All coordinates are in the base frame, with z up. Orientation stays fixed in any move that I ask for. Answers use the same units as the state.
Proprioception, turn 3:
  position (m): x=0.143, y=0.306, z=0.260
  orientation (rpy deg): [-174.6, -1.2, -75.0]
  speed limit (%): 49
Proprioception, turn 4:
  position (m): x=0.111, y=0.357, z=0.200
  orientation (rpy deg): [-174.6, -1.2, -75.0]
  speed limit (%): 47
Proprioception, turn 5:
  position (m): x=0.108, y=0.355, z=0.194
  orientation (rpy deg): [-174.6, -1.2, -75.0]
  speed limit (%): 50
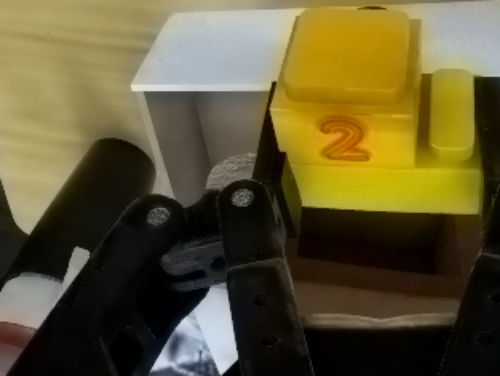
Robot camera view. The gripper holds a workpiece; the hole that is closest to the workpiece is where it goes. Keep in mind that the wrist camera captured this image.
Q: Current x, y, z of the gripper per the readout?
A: x=0.108, y=0.355, z=0.194
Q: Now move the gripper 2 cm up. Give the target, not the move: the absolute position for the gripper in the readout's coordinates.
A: x=0.108, y=0.355, z=0.214
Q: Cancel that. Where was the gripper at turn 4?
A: x=0.111, y=0.357, z=0.200
